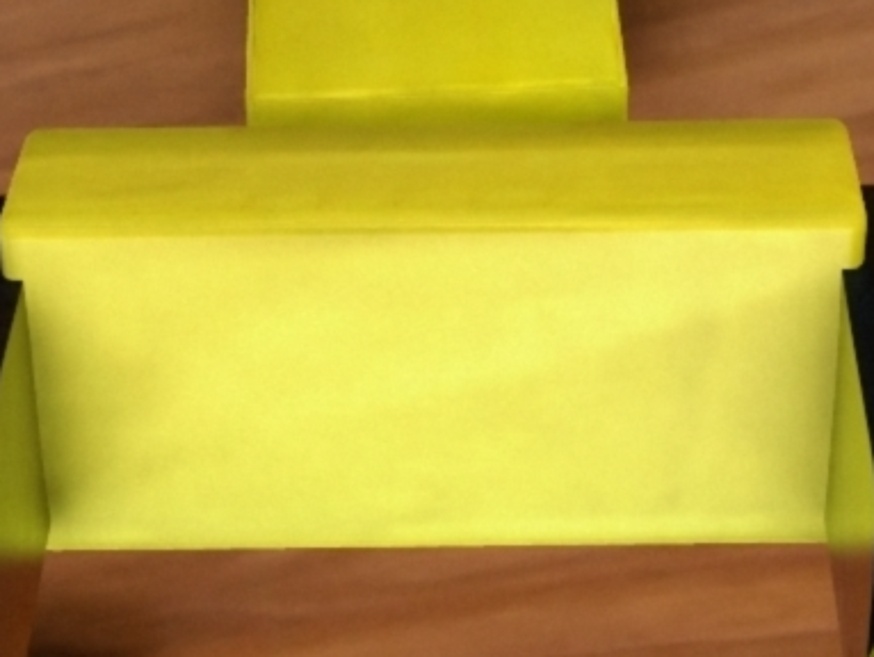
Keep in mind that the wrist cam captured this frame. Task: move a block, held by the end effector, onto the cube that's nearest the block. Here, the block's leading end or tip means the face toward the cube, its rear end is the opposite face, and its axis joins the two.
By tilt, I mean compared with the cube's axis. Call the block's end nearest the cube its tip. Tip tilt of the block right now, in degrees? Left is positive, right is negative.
-3°
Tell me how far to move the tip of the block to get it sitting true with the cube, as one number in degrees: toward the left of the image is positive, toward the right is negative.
3°
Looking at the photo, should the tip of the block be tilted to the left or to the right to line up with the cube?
To the left.
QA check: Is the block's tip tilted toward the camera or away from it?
The tip is tilted 11° away from the camera.
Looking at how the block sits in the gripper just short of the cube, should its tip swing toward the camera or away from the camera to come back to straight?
Its tip should swing 11° toward the camera.
